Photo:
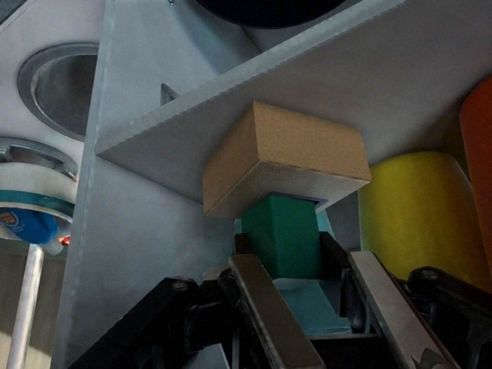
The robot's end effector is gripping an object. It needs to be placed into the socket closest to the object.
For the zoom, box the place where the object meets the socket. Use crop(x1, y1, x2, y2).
crop(200, 160, 360, 320)
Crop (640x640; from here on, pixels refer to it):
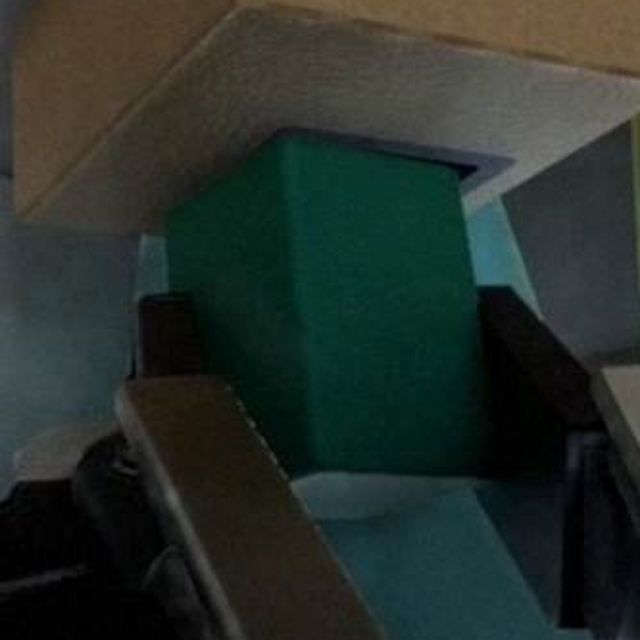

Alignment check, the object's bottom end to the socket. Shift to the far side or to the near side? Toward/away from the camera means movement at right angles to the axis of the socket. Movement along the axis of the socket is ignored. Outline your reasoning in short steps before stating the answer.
Leading end at (306, 189), socket at (333, 194)
Gap along the axis ≈ 2.3 mm
Pushed straight in, it lands at (304, 170)
Its miss has a component of 26.9 px to the near side
Scale that way ≈ 3.04 px/mm
Offset = 26.9 / 3.04 = 8.8 mm
Final answer: Far side

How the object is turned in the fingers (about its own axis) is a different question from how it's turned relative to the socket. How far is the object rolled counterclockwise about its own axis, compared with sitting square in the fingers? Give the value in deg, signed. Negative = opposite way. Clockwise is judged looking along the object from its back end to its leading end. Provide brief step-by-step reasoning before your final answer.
Across its leading end, its midline runs from (215, 173) to (391, 203)
Square in the fingers, that would run from (198, 193) to (413, 184)
So it's rolled about 27° clockwise
Final answer: -27

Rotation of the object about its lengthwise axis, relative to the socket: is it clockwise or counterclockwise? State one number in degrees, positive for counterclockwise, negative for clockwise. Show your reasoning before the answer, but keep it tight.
Across its leading end, its midline runs from (215, 173) to (391, 203)
Matched to the socket, that would run from (209, 177) to (397, 199)
So it's rolled about 6° clockwise
Final answer: -6
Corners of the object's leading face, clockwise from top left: (157, 211), (281, 130), (462, 165), (327, 237)
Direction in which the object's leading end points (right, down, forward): [-0.07, -0.90, 0.42]
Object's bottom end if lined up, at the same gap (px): (336, 212)
